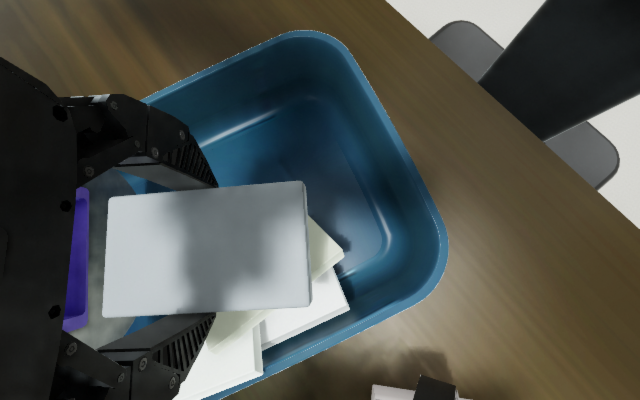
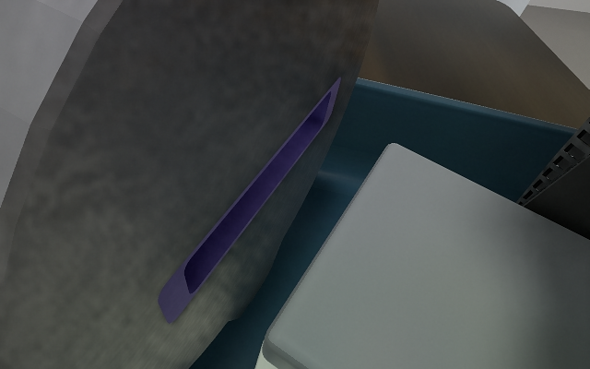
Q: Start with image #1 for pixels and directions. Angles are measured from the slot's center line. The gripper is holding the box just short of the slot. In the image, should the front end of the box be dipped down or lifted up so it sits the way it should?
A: down
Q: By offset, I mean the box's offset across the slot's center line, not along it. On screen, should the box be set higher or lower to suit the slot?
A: higher
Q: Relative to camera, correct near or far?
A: Near
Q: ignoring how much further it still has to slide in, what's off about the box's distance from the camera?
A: it's too far
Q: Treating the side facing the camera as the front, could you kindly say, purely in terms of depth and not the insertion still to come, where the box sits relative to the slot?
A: Behind it
